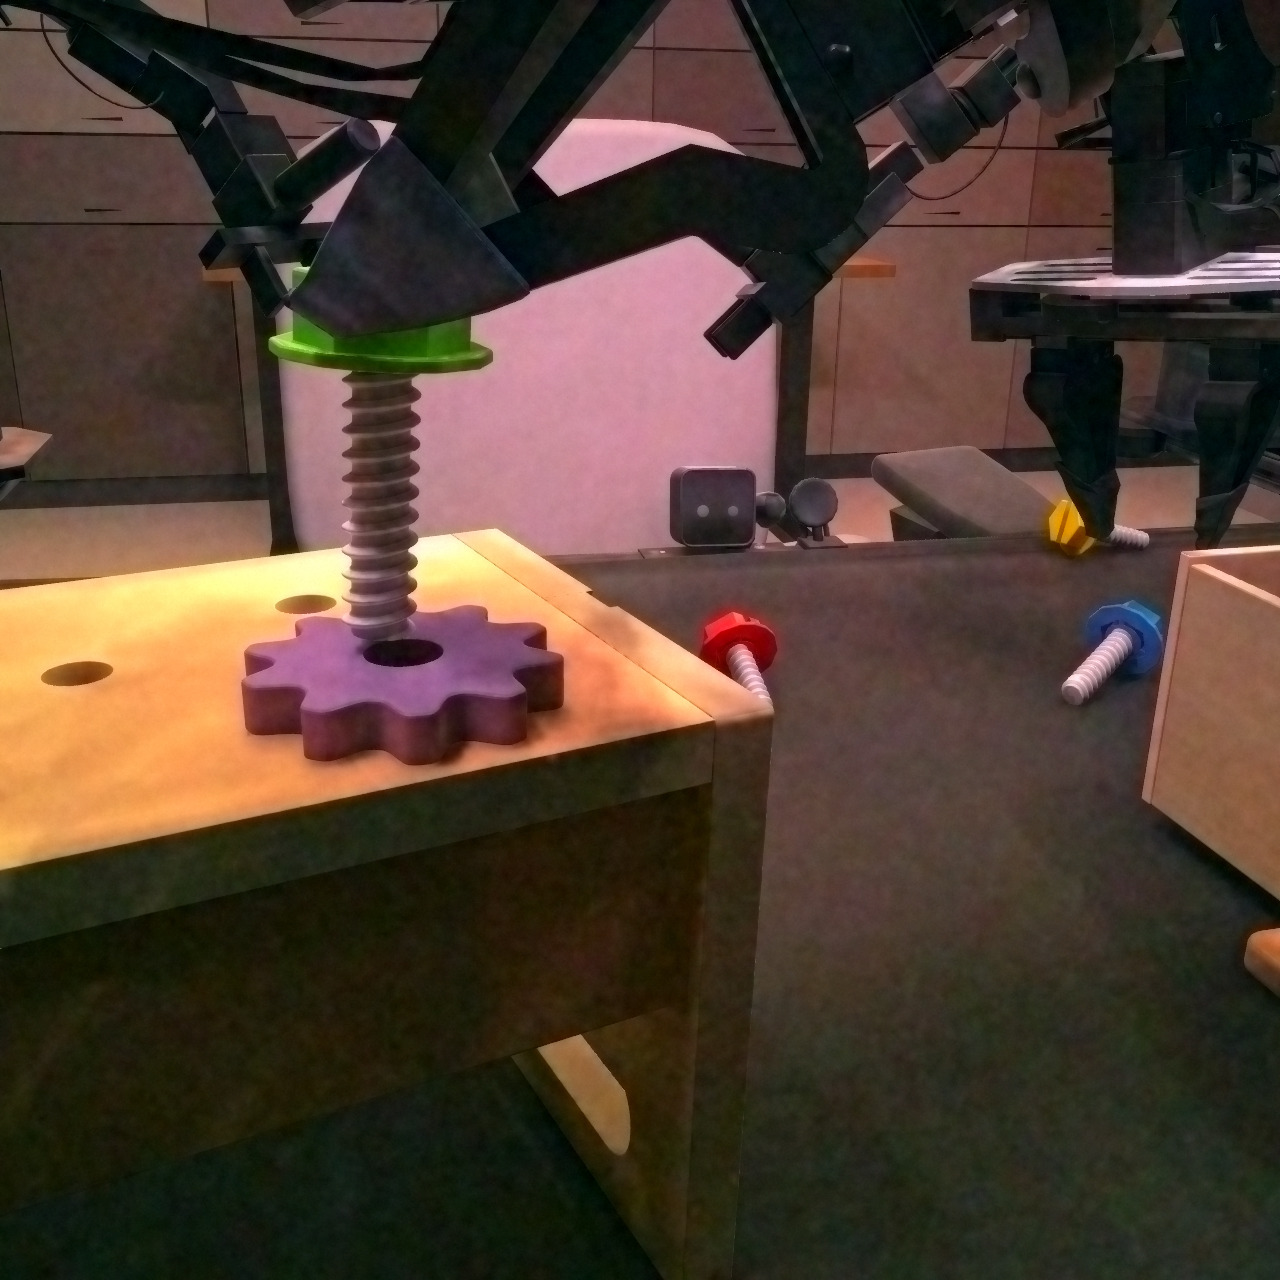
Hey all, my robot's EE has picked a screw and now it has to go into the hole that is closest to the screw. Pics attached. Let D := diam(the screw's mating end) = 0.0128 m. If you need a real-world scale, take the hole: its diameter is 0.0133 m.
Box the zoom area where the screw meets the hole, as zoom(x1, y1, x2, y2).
zoom(250, 360, 620, 730)
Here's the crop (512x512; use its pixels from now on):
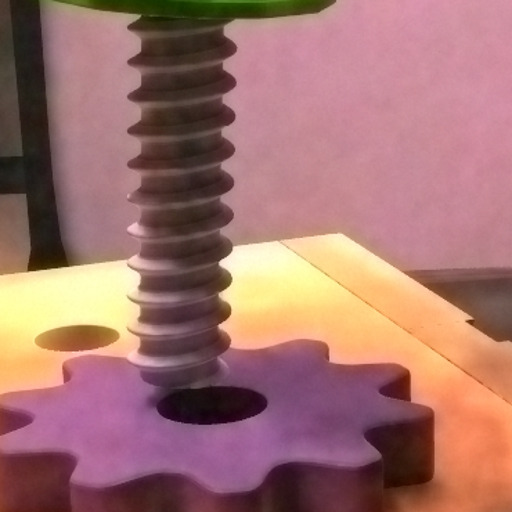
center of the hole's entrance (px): (212,404)
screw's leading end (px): (183,375)
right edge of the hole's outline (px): (267,401)
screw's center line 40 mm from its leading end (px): (187,51)
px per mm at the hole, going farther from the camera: 2.9
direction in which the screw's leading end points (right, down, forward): [-0.08, 0.94, 0.33]
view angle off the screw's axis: 71°
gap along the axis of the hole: 3 mm
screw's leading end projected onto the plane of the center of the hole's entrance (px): (184,395)
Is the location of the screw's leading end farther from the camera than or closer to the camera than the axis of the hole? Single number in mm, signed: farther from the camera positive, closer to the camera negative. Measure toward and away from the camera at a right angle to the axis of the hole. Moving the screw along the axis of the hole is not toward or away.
4
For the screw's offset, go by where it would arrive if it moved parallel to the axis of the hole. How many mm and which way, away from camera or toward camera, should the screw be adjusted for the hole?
4 mm toward the camera.
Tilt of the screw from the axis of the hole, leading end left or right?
left
